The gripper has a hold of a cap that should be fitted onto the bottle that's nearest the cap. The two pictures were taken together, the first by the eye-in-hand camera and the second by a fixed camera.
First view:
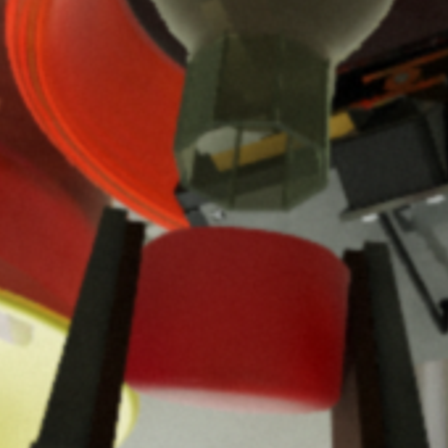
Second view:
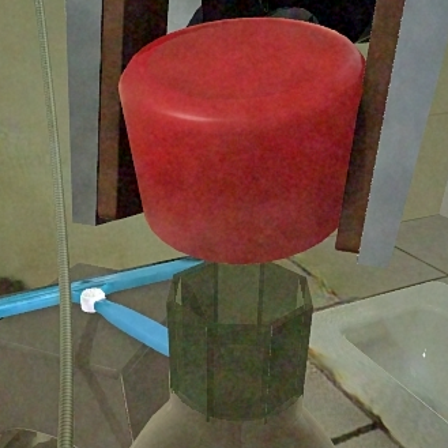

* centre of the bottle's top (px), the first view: [251, 169]
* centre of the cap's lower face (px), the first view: [245, 253]
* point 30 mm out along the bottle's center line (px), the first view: [236, 334]
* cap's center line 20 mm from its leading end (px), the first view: [231, 383]
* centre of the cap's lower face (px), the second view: [244, 203]
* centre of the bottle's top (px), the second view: [239, 288]
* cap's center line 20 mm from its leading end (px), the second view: [240, 78]
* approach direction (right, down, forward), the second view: [0.00, 0.87, 0.49]
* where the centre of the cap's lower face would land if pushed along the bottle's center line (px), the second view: [240, 290]
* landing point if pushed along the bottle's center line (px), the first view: [252, 172]
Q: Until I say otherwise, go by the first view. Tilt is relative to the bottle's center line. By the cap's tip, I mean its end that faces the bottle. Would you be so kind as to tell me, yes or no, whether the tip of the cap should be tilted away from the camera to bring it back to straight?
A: Yes
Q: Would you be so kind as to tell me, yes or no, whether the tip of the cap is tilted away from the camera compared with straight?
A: No
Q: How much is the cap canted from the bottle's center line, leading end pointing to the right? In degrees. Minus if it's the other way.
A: 1
